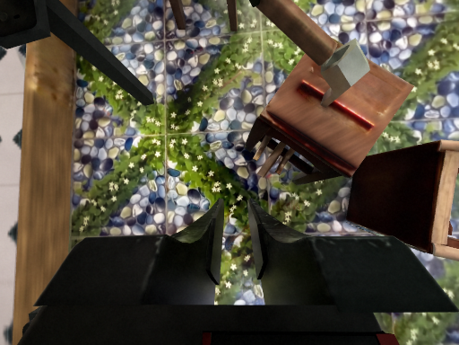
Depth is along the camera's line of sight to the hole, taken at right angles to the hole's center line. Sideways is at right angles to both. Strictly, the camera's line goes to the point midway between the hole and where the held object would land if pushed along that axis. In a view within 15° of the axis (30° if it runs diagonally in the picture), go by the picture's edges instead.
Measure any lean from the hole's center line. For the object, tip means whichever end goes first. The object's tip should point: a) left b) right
a
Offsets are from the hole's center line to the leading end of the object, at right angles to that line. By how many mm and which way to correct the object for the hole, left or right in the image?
7.4 mm right
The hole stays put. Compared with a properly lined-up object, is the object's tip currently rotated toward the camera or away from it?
The tip is rotated 9° toward the camera.
